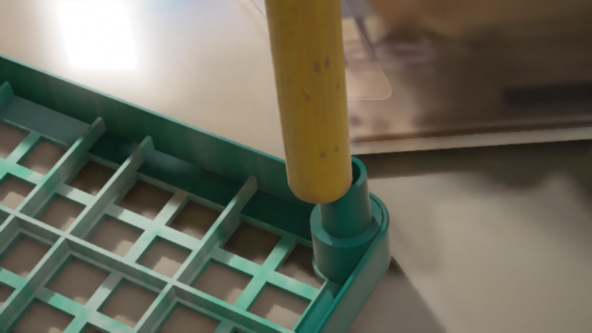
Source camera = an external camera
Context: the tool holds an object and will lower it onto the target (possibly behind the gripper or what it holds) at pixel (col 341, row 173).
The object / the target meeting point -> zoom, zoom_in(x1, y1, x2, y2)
zoom_in(150, 30, 420, 300)
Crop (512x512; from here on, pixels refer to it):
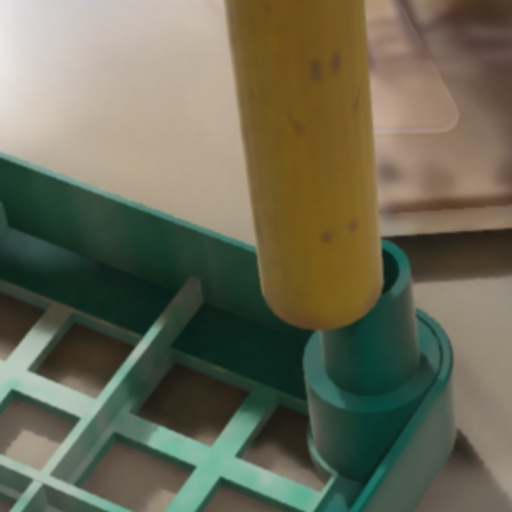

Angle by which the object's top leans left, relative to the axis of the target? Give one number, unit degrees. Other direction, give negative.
-1

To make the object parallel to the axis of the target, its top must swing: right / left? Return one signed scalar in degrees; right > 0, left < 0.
-1

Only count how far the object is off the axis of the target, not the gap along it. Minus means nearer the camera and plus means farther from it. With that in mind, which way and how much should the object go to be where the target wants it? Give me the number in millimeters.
+3.7 mm

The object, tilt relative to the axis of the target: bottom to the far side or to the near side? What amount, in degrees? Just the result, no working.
4 deg to the far side

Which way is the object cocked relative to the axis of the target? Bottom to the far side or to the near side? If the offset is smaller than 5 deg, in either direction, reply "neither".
neither

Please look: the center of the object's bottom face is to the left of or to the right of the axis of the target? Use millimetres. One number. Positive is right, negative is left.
-6.5

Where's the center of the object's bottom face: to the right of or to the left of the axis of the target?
Left
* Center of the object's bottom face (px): [322, 281]
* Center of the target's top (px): [362, 272]
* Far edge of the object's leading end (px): [317, 233]
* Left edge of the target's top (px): [313, 277]
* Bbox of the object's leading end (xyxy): [261, 233, 383, 330]
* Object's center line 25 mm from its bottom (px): [312, 180]
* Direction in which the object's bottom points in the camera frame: [0.08, 0.62, 0.78]
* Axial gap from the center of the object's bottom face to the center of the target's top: 3.1 mm
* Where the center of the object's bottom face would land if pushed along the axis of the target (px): [323, 293]
